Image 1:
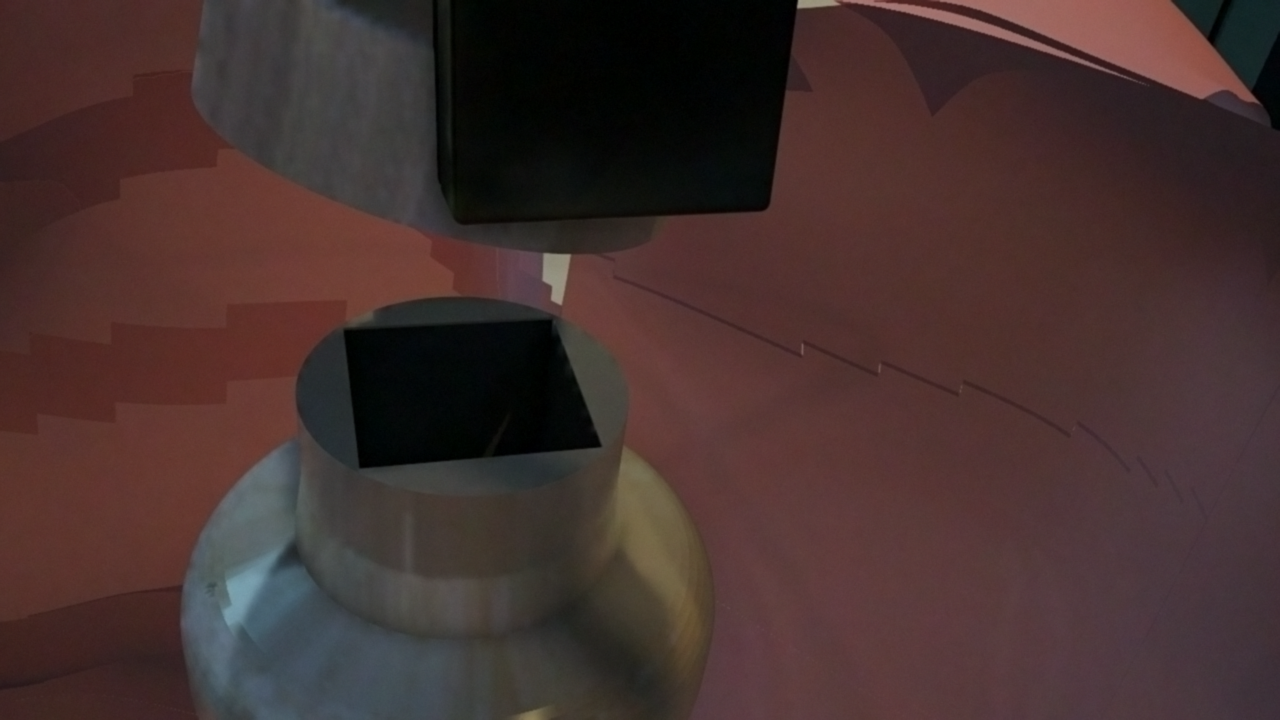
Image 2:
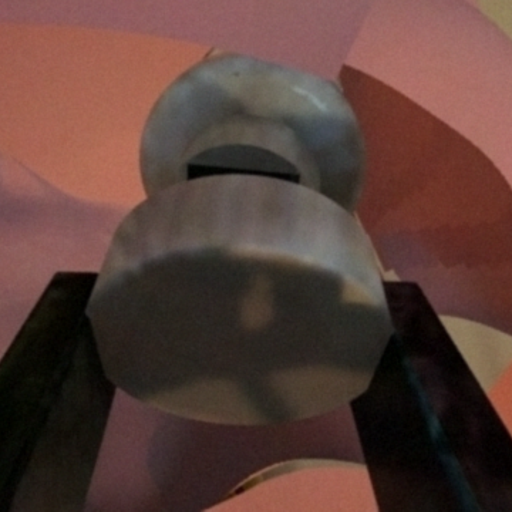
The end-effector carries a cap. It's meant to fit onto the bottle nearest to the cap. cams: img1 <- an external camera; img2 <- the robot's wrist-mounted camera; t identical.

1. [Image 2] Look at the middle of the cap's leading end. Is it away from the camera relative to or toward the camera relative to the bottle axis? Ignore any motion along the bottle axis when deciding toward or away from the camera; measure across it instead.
toward

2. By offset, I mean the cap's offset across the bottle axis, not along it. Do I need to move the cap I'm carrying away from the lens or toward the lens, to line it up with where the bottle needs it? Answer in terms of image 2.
I need to move it away from the lens.

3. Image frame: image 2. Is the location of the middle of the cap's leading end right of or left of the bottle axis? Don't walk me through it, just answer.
right

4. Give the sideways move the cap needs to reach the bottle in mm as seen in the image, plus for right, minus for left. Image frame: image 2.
-2 mm

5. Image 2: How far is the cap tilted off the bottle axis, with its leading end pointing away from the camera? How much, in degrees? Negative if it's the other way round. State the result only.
-13

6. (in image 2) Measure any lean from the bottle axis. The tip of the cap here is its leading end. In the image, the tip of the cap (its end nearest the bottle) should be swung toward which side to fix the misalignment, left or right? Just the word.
right

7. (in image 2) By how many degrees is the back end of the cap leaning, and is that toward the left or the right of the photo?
5°, toward the right.
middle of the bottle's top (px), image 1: [466, 382]
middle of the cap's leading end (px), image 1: [444, 142]
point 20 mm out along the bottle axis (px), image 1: [473, 188]
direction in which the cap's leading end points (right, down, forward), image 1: [-0.32, 0.84, 0.43]
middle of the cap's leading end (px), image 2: [241, 281]
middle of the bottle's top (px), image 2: [240, 219]
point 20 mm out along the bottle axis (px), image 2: [228, 279]
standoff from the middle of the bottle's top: 23 mm
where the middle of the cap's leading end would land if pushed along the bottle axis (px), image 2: [252, 210]
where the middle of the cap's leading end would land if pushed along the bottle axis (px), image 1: [439, 370]

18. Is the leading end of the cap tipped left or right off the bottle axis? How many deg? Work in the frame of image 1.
left, 13 degrees

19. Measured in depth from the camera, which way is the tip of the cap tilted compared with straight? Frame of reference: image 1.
Toward the camera

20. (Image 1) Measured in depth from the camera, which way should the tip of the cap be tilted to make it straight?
Away from the camera
